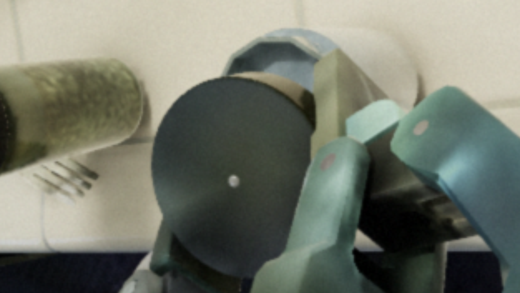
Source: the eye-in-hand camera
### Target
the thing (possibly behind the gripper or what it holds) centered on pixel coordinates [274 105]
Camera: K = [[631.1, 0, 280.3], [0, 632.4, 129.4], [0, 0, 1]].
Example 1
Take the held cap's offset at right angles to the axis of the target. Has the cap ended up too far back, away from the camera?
No
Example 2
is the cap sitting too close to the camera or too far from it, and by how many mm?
too close to the camera, 5.5 mm
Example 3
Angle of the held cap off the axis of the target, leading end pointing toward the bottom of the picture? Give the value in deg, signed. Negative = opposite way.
-2
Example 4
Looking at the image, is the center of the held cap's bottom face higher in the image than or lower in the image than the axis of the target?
Lower
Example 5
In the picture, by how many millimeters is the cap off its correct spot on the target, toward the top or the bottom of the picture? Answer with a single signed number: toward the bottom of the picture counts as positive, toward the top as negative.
+13.6 mm
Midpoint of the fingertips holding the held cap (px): x=279, y=128
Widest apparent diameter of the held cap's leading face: 193 px
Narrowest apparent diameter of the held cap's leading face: 167 px
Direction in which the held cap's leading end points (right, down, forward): [0.42, -0.17, 0.89]
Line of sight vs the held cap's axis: 30°
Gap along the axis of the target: 28.6 mm
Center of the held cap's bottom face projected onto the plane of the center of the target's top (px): x=307, y=147
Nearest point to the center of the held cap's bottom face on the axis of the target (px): x=222, y=118
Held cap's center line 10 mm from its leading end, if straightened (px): x=239, y=177
